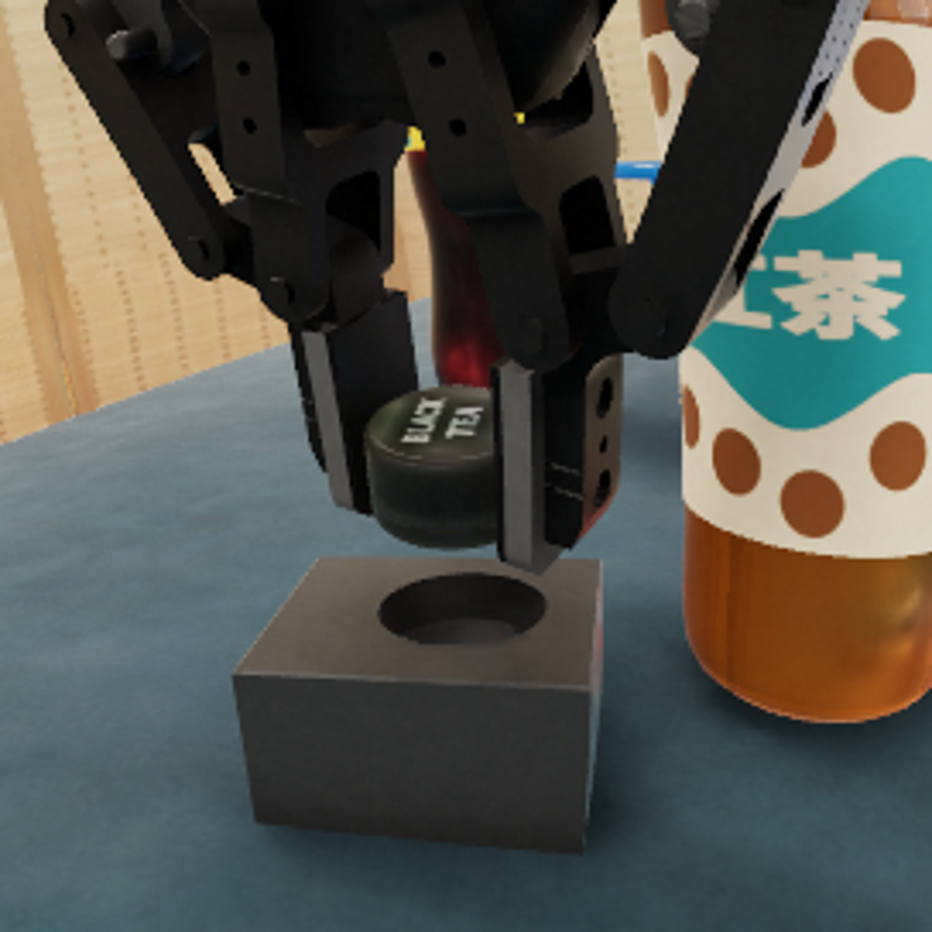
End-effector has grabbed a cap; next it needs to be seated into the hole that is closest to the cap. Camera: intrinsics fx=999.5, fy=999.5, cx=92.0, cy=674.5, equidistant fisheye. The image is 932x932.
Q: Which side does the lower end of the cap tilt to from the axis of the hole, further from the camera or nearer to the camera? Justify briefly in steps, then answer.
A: Lower end at (455, 501)
10 mm back along its center line: (451, 453)
If it were straight, that would be at (450, 447)
The difference has a component of 3.8 px nearer to the camera
At about 1.57 px/mm, that's 3.8 / 1.57 = 2.4 mm
Its rear end leans asin(2.4 / 10) = 14° that way, so its lower end points further from the camera
Answer: further
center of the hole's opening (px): (462, 606)
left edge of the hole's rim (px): (377, 611)
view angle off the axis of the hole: 66 degrees
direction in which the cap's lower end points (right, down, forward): [0.28, 0.74, 0.61]
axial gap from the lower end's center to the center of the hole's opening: 19.5 mm
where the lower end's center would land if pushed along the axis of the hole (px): (463, 602)
